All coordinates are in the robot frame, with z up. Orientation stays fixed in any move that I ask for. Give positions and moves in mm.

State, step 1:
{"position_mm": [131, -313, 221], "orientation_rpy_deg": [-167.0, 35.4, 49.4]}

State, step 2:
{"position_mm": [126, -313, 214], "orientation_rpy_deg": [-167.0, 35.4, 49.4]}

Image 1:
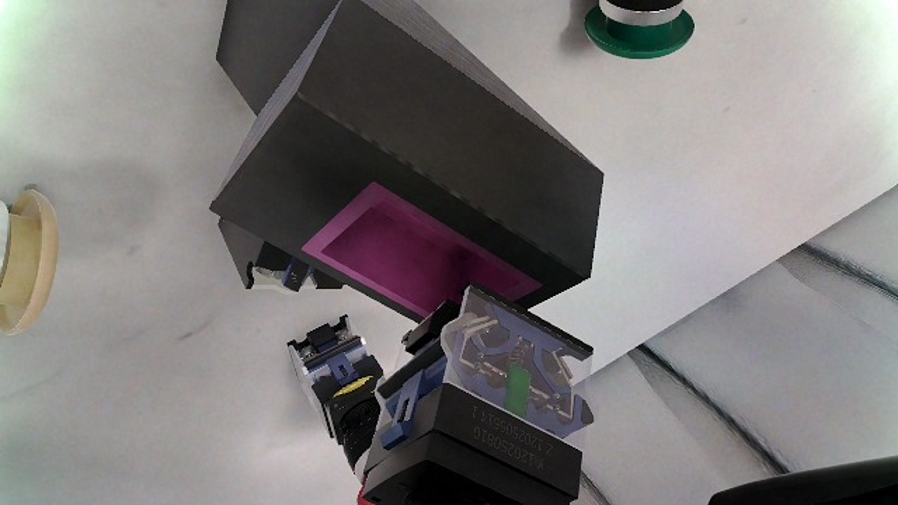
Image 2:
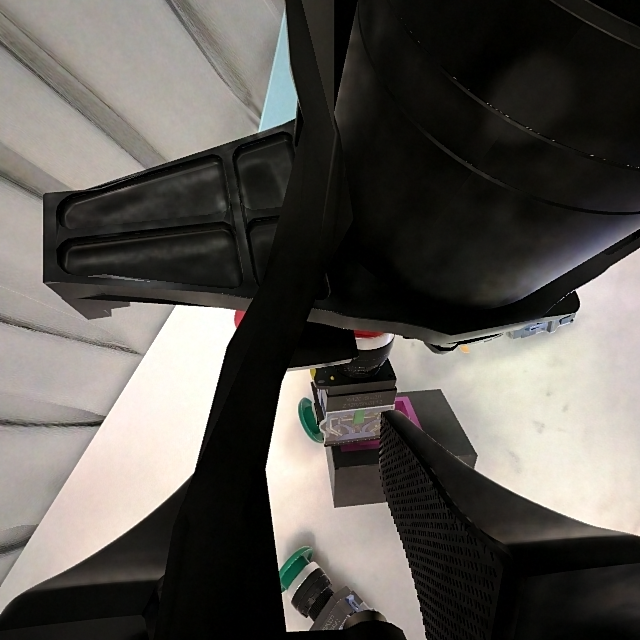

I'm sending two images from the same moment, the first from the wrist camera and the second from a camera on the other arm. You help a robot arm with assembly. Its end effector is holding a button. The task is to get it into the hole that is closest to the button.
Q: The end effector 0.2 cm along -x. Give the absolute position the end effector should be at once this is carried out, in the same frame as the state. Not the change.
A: [124, -313, 214]
